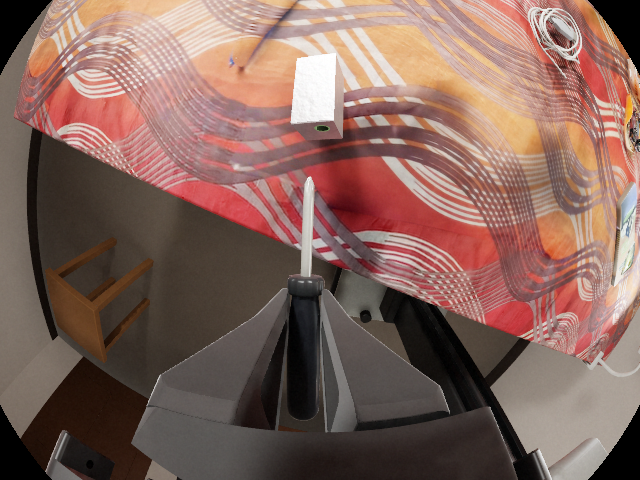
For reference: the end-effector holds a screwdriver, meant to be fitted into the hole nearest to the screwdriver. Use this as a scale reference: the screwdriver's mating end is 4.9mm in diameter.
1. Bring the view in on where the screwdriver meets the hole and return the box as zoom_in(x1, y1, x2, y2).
zoom_in(210, 90, 390, 270)
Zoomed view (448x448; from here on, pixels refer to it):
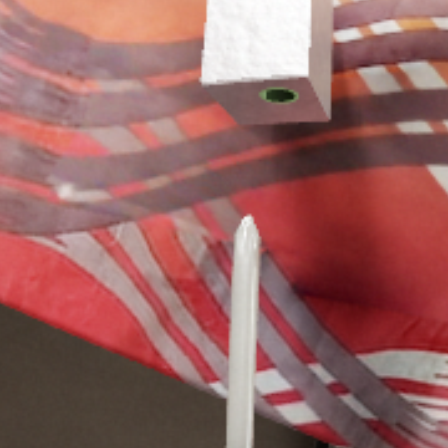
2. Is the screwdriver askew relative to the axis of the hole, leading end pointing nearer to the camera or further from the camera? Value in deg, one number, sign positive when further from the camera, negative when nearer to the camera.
0
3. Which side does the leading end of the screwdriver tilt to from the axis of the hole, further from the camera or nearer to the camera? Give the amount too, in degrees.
0°
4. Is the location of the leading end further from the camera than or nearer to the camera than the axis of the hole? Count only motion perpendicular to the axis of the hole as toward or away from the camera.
further
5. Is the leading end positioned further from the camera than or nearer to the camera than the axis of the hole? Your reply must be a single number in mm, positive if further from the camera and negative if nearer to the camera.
+4
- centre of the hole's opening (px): (279, 95)
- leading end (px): (248, 216)
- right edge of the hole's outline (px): (295, 96)
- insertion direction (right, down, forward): [0.04, -1.00, -0.03]
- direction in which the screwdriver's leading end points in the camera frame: [0.04, -1.00, -0.04]
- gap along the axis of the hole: 23 mm
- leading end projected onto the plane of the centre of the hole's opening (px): (254, 101)
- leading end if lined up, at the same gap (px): (273, 213)
